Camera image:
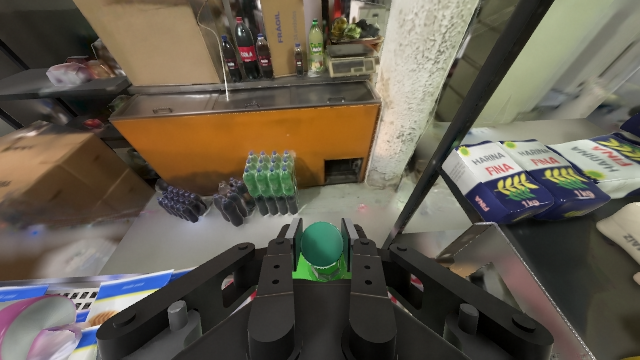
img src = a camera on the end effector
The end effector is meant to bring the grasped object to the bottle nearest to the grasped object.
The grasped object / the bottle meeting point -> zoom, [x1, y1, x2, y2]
[280, 220, 380, 320]
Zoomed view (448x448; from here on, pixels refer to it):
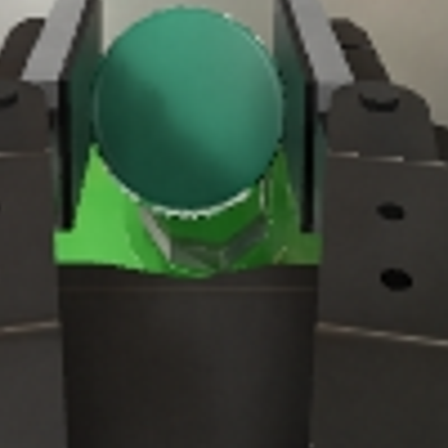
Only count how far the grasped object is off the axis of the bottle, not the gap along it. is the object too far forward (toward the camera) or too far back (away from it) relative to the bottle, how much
too far back, 2.3 mm
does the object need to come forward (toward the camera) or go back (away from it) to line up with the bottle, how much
forward, 2.3 mm
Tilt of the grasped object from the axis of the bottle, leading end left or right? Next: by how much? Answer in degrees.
left, 1 deg
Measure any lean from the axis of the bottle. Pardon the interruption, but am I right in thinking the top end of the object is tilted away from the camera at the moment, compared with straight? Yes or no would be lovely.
No
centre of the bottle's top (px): (206, 178)
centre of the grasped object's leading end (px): (187, 116)
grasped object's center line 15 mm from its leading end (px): (187, 104)
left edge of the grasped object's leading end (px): (94, 116)
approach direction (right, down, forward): [0.02, 0.67, 0.74]
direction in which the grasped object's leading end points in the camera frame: [0.01, 0.43, 0.91]
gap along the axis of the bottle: 21.9 mm
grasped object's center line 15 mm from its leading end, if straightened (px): (186, 75)
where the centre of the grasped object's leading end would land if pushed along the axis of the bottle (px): (189, 166)
